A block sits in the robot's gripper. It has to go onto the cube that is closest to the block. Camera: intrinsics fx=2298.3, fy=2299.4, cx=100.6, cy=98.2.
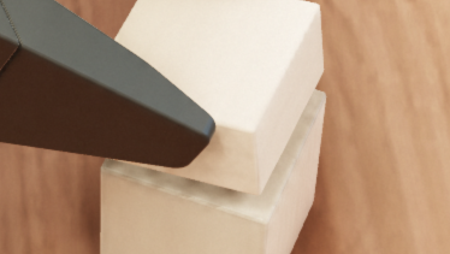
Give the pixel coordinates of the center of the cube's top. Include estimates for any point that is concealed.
[213, 128]
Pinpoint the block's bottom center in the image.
[210, 113]
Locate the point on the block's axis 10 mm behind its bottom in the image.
[205, 69]
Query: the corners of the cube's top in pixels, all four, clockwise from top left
[162, 39], [328, 90], [268, 222], [95, 166]
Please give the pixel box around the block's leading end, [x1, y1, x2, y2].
[93, 33, 325, 199]
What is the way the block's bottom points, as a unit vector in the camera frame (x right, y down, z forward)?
[0.11, 0.69, 0.72]
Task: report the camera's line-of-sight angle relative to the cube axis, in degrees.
38
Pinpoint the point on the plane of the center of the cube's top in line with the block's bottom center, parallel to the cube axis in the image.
[209, 128]
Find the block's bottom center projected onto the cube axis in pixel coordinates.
[214, 112]
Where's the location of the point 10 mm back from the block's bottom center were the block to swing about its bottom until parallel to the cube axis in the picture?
[212, 73]
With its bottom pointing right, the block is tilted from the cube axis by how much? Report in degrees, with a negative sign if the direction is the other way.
6
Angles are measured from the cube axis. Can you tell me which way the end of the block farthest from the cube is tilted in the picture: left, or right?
Left
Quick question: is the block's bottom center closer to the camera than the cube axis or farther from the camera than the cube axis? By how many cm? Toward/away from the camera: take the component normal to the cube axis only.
0.0 cm
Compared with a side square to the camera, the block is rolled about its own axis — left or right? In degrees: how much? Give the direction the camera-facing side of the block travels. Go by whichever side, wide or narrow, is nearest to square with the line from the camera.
27° left
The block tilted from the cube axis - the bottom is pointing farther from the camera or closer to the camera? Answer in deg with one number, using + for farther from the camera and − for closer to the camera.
-4
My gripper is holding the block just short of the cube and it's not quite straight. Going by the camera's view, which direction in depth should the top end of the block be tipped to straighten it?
Toward the camera
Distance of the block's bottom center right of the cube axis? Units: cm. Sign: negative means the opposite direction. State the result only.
-0.1
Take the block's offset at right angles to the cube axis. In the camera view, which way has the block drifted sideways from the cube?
To the left
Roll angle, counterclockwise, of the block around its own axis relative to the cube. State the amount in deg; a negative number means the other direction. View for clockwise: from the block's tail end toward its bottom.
-1
